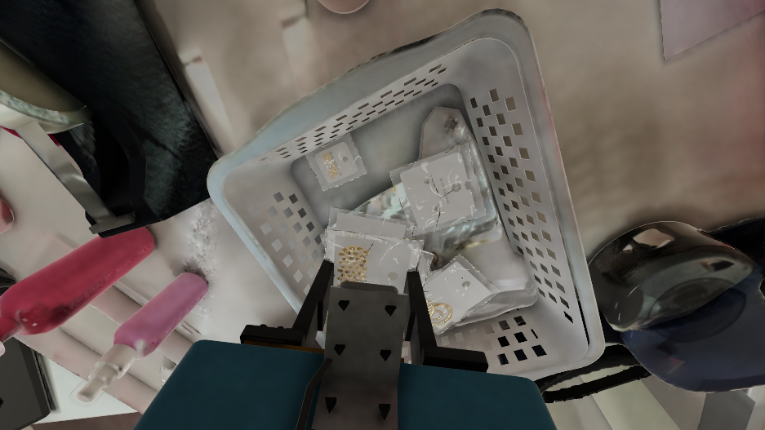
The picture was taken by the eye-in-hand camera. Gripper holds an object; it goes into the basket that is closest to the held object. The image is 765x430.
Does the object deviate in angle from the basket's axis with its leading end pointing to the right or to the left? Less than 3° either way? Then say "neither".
neither
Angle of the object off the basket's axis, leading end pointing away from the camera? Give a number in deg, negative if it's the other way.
-1
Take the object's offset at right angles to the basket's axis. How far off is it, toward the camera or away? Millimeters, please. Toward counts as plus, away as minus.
+5 mm
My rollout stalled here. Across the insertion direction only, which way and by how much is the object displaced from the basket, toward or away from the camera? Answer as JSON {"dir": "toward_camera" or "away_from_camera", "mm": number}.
{"dir": "toward_camera", "mm": 5}
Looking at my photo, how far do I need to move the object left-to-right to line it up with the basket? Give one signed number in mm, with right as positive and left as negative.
+30 mm
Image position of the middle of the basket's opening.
x=420, y=276
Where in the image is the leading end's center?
x=374, y=275
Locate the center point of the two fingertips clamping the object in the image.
x=369, y=278
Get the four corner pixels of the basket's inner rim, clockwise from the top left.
x=212, y=180, x=513, y=18, x=596, y=357, x=373, y=406
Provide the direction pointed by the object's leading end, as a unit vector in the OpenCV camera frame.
[0.11, -0.47, 0.88]
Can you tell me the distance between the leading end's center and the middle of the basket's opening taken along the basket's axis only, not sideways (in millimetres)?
6
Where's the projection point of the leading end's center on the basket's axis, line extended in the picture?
x=420, y=281
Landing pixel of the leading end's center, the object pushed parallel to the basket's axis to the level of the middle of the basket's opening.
x=374, y=269
